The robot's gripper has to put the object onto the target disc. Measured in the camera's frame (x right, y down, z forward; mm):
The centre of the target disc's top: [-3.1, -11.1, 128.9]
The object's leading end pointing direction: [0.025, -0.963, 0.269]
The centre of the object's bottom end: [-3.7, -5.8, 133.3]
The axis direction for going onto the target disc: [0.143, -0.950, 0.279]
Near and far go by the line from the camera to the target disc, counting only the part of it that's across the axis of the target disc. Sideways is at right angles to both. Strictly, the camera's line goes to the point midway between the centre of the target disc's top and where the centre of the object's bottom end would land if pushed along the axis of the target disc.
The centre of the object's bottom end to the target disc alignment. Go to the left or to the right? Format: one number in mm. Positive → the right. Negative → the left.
-0.4

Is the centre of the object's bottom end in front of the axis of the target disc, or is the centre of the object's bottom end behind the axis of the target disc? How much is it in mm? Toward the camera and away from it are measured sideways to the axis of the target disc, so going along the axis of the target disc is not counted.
5.7 mm behind

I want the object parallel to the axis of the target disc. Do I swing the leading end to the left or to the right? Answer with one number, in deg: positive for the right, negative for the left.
7
